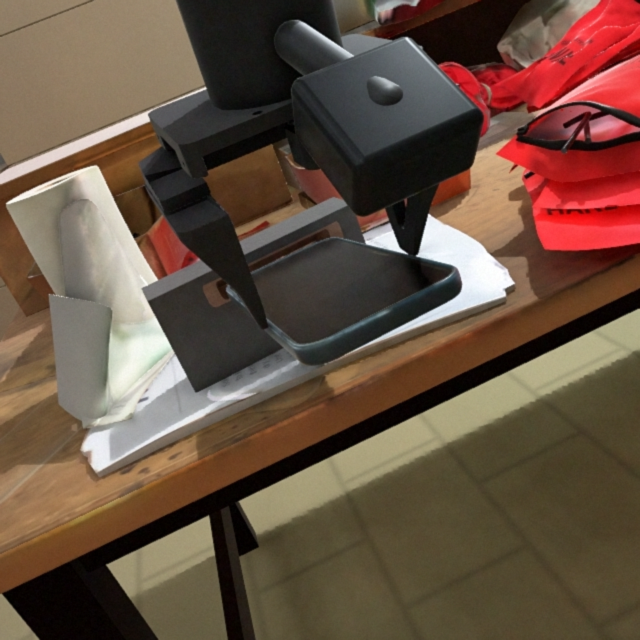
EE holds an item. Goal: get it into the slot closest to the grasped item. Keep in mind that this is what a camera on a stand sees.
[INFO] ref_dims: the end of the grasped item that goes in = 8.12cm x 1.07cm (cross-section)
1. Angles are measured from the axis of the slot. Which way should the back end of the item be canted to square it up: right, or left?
It should be canted right.

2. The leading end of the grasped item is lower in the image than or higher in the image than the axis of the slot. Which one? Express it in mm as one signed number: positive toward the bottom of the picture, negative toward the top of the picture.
-0.2

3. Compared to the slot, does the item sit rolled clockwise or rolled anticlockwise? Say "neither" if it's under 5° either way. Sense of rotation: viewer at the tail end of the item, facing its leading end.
neither

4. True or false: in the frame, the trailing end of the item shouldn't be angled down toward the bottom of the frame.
False

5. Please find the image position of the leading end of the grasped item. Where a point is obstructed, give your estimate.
(280, 266)

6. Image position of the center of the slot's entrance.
(276, 264)

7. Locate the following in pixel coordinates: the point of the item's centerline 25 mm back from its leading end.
(291, 271)

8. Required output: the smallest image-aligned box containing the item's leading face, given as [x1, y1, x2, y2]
[235, 241, 322, 292]

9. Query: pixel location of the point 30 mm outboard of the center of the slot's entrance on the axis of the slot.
(290, 274)

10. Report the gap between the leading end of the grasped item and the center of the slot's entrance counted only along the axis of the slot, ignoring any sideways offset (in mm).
8.6

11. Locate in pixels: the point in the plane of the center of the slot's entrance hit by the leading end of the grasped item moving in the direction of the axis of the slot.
(276, 263)

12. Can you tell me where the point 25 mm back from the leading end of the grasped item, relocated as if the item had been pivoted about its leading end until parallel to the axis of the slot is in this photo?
(292, 275)
